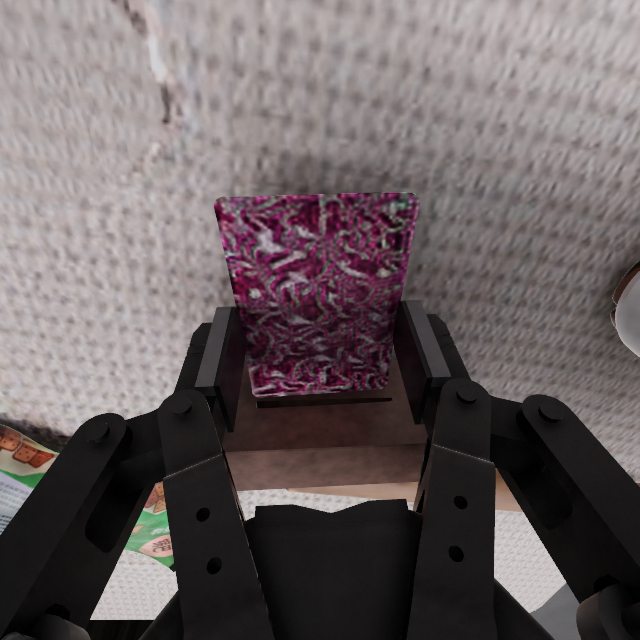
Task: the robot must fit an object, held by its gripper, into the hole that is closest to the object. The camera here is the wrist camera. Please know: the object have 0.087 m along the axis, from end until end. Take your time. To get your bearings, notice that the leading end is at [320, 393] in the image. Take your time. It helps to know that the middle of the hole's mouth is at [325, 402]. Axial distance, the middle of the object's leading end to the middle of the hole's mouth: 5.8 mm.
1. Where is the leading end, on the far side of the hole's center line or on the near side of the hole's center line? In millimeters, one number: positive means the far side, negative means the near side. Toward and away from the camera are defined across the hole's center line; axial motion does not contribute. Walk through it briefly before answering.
Leading end at [320, 393], hole at [325, 402]
Gap along the axis ≈ 5.8 mm
Pushed straight in, it lands at [320, 402]
Its miss has a component of 0.3 px to the near side
Scale that way ≈ 1.68 px/mm
Offset = 0.3 / 1.68 = 0.2 mm
=> -0.2

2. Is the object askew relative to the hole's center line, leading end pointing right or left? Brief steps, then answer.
Leading end at [320, 393]
50 mm back along its center line: [318, 301]
If it were straight, that would be at [323, 289]
The difference has a component of 4.3 px left
At about 2.89 px/mm, that's 4.3 / 2.89 = 1.5 mm
Its tail end leans asin(1.5 / 50) = 2° that way, so its leading end points right
=> right

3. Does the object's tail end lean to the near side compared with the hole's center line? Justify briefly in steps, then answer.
If it were straight, the object would be seen about 46° from end-on
It's seen about 38° from end-on
Its tail end leans 46 - 38 = 8° to the near side, so its leading end points to the far side
=> yes
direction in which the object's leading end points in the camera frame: [0.01, 0.75, 0.66]
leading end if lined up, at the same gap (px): [325, 393]
